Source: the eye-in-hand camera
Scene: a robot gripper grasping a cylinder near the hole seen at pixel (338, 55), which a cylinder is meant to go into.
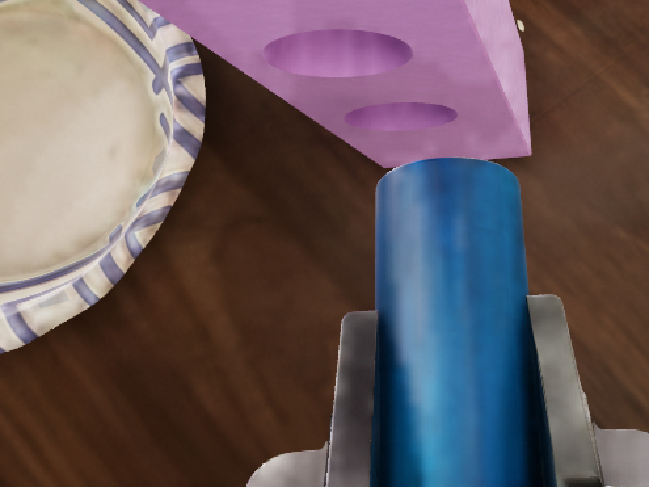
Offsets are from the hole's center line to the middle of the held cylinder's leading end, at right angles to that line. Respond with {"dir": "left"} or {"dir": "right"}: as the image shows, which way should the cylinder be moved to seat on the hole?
{"dir": "left"}

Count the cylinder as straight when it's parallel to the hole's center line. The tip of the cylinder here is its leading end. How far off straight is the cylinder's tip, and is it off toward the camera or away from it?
14°, away from the camera

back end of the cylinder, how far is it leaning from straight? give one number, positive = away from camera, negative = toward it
-14°
